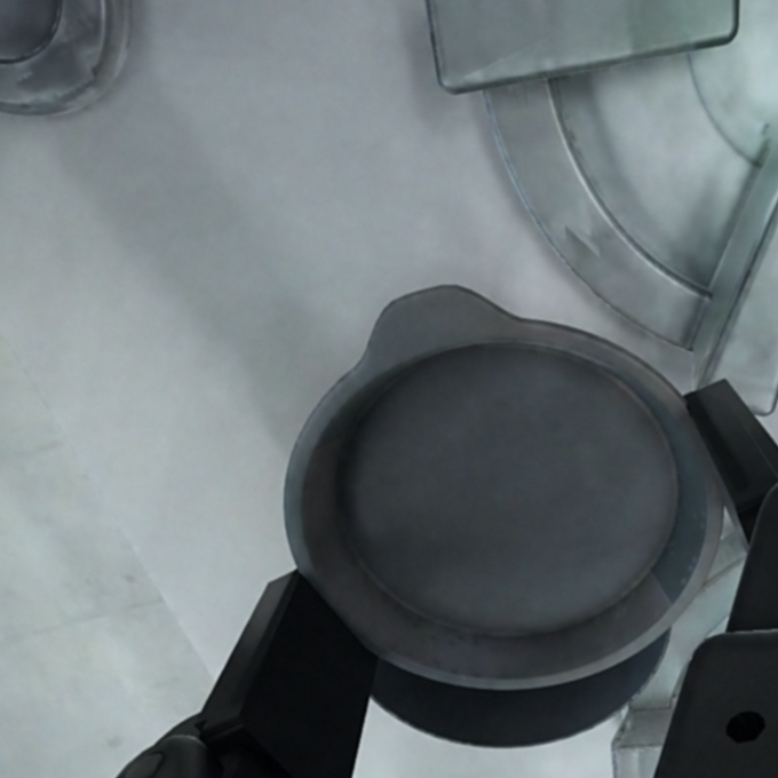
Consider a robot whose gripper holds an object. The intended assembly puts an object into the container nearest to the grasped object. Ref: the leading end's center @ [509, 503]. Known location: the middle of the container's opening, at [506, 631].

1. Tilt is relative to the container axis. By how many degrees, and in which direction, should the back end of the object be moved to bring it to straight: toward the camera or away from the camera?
2°, toward the camera
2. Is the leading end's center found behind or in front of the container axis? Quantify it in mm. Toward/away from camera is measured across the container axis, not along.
in front, 29.1 mm
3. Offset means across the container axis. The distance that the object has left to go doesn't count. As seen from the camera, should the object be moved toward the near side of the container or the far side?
far
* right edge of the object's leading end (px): [681, 507]
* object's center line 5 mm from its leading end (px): [509, 520]
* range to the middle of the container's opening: 14.0 cm
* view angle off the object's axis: 31 degrees
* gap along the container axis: 3.1 mm
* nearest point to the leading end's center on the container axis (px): [506, 642]
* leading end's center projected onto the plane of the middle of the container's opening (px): [510, 494]
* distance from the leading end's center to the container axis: 29.1 mm
